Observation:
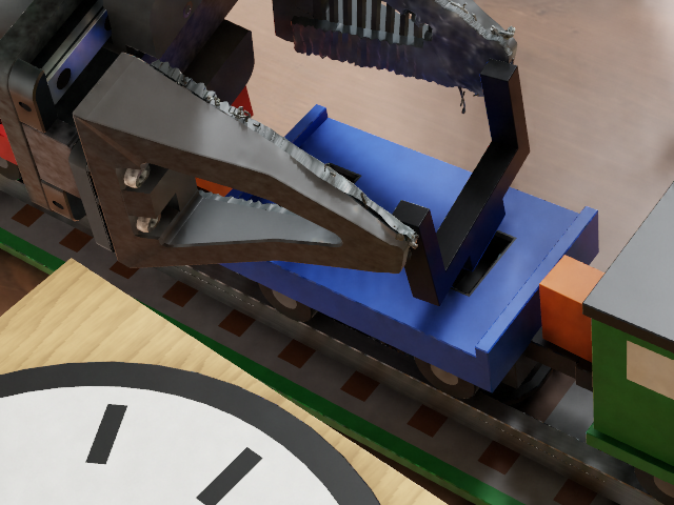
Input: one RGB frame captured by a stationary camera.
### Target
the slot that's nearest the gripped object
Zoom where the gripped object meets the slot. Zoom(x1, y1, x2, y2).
zoom(350, 40, 610, 300)
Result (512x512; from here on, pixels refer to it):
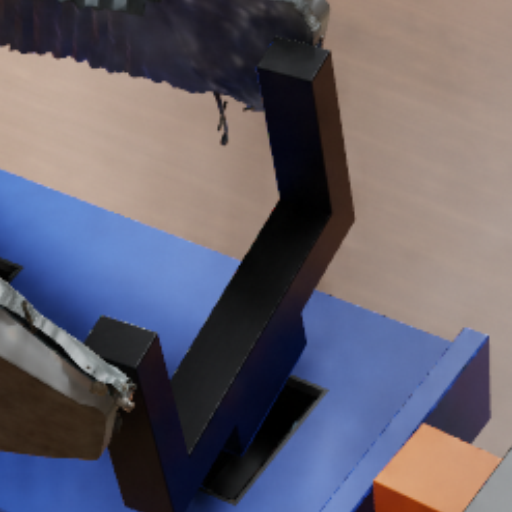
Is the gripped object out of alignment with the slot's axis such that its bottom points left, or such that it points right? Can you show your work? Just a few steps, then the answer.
Bottom at (251, 398)
30 mm back along its center line: (222, 261)
If it were straight, that would be at (233, 239)
The difference has a component of 13.7 px left
At about 7.89 px/mm, that's 13.7 / 7.89 = 1.7 mm
Its tail end leans asin(1.7 / 30) = 3° that way, so its bottom points right
Answer: Right
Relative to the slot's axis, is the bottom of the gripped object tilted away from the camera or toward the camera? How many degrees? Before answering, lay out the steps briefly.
Bottom at (251, 398)
30 mm back along its center line: (222, 261)
If it were straight, that would be at (233, 239)
The difference has a component of 18.5 px toward the camera
At about 5.45 px/mm, that's 18.5 / 5.45 = 3.4 mm
Its tail end leans asin(3.4 / 30) = 7° that way, so its bottom points away from the camera
Answer: 7° away
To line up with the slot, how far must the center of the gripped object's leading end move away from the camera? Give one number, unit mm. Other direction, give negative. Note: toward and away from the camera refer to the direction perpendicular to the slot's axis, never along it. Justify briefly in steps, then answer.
Bottom at (251, 398), slot at (245, 431)
Gap along the axis ≈ 3.9 mm
Pushed straight in, it lands at (253, 418)
Its miss has a component of 12.5 px away from the camera
Scale that way ≈ 5.4 px/mm
Offset = 12.5 / 5.4 = 2.3 mm
Answer: -2.3
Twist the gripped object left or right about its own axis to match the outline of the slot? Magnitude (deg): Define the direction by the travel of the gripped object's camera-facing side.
5° left
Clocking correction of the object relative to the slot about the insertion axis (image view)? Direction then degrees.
CW 5 deg
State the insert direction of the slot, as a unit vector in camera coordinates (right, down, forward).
[0.15, 0.67, 0.73]
